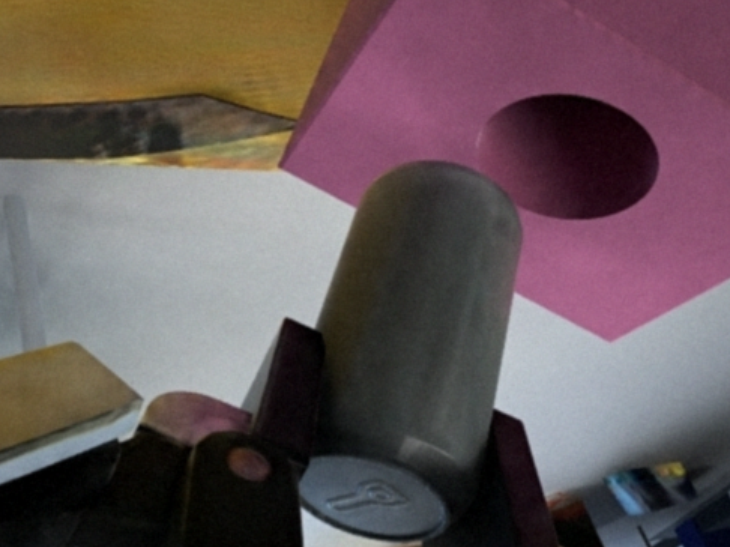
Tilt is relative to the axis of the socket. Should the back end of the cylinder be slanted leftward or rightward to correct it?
It should be slanted leftward.

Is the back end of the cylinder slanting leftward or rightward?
It slants rightward.

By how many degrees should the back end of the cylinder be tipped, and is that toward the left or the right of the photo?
2°, toward the left.

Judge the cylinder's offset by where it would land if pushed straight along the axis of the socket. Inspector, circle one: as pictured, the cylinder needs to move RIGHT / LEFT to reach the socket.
Right

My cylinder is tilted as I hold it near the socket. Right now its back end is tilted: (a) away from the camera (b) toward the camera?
b

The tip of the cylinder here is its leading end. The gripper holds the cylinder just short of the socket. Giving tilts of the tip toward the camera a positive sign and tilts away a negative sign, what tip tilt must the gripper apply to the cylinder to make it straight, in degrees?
+7°

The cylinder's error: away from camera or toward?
Toward the camera.

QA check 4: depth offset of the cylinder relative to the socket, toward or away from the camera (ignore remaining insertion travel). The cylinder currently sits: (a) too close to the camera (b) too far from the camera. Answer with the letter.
a
